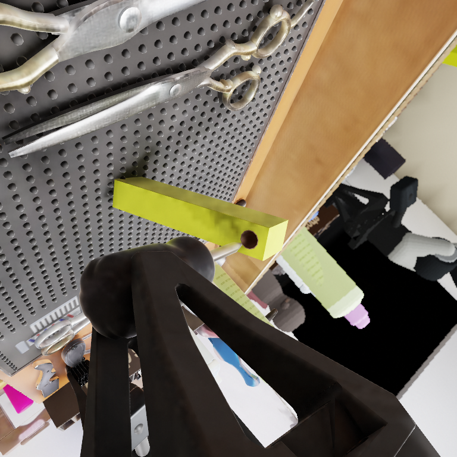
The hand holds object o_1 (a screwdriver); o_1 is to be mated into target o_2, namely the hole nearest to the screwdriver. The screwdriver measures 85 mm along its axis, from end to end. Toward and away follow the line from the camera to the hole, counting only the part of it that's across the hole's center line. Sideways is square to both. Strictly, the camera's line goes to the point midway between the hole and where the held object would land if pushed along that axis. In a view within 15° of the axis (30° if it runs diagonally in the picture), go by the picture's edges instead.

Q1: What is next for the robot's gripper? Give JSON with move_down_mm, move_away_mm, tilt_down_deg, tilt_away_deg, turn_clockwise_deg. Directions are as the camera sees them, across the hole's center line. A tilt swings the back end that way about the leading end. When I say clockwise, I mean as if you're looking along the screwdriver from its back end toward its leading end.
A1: {"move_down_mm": -0.3, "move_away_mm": -4.1, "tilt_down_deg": 1, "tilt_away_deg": 1, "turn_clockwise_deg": 0}

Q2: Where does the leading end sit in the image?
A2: [241, 244]

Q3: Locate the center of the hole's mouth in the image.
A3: [249, 239]

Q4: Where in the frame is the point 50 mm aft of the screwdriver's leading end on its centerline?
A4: [175, 271]

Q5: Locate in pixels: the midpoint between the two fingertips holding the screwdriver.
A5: [131, 278]

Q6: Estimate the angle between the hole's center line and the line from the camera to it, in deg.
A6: 29 degrees

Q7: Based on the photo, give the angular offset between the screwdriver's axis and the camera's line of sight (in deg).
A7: 30 degrees

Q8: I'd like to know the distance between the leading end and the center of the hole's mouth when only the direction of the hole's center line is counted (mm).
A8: 2 mm

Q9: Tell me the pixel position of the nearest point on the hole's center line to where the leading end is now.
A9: [247, 240]

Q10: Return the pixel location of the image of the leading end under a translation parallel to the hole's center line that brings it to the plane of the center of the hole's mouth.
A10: [242, 243]
